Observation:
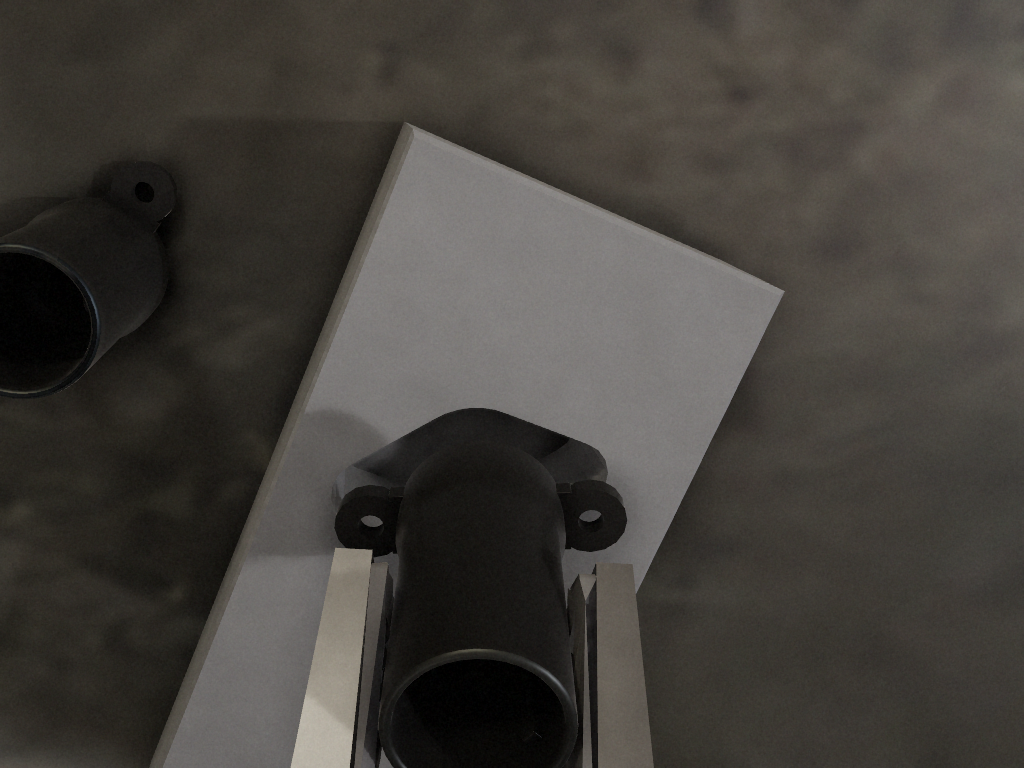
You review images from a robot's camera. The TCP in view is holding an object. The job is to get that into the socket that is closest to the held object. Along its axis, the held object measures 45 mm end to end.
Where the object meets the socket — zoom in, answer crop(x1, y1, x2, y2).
crop(190, 288, 670, 768)
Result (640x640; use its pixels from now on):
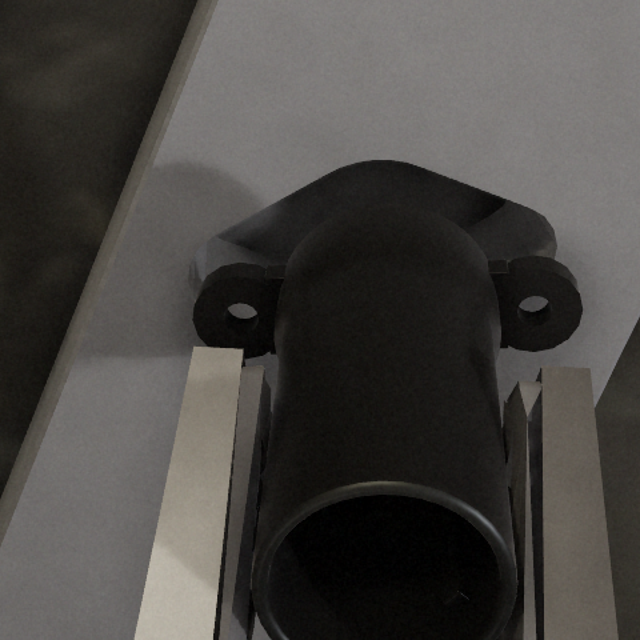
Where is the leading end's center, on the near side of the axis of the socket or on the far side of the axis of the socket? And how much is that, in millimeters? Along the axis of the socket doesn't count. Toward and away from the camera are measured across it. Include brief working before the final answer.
Leading end at [388, 300], socket at [375, 262]
Gap along the axis ≈ 16.4 mm
Pushed straight in, it lands at [373, 246]
Its miss has a component of 16.0 px to the near side
Scale that way ≈ 7.68 px/mm
Offset = 16.0 / 7.68 = 2.1 mm
Answer: near side, 2.1 mm
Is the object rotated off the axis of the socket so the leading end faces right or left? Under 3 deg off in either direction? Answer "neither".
right
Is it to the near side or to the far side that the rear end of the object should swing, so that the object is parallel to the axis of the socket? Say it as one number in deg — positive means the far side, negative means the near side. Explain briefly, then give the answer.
Leading end at [388, 300]
30 mm back along its center line: [386, 474]
If it were straight, that would be at [425, 433]
The difference has a component of 30.6 px to the far side
At about 9.93 px/mm, that's 30.6 / 9.93 = 3.1 mm
Its rear end leans asin(3.1 / 30) = 6° that way, so its leading end points to the near side
Answer: -6
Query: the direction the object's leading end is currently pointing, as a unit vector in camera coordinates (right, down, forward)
[-0.02, -0.41, 0.91]
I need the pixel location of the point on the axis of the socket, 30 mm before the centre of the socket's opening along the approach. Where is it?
[406, 372]
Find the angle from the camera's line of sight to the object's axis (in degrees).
31 deg
